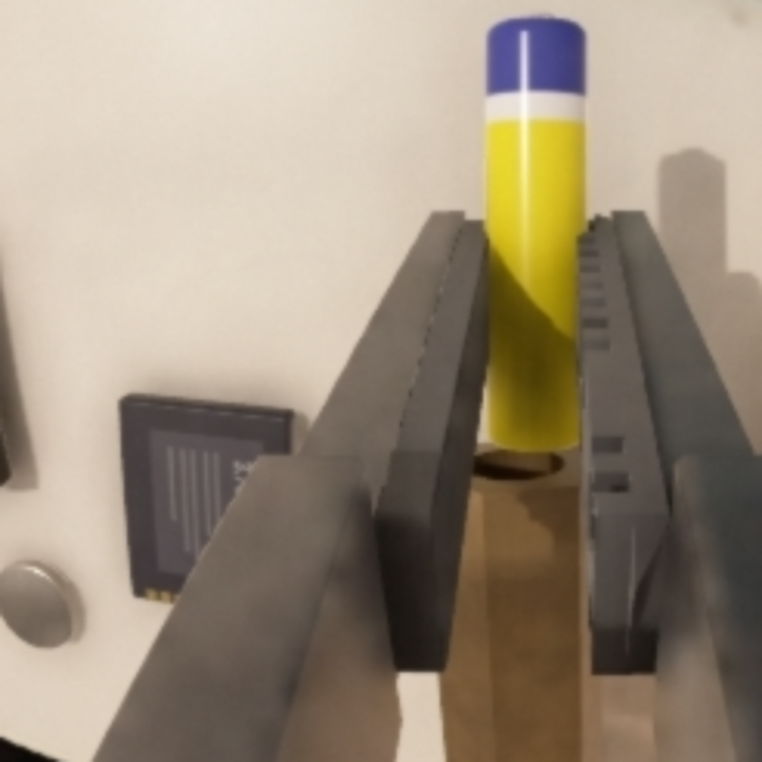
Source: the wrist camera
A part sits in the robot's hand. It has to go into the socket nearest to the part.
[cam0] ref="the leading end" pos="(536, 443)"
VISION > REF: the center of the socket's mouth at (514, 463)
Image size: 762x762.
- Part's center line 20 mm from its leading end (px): (535, 249)
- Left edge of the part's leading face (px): (486, 443)
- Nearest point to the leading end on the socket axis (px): (513, 433)

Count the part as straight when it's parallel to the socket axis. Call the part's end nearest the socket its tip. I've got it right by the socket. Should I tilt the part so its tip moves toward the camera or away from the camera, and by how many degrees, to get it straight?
Tip away from the camera, 4°

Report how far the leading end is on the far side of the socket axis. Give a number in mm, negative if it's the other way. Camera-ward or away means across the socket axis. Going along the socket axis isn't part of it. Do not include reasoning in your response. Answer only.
-3.7

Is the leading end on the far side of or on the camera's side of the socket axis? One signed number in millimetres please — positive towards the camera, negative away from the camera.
3.7

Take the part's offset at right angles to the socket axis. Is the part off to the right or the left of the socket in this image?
The right

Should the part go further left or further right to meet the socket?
left

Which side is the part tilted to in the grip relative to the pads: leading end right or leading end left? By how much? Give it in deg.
0°
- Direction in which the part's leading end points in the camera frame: [0.00, 0.99, 0.15]
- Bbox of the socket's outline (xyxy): [464, 448, 565, 480]

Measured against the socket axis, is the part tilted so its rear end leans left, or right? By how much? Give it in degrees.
1° right
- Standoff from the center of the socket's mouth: 3.4 mm
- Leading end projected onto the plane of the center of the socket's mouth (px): (537, 474)
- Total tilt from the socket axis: 4°
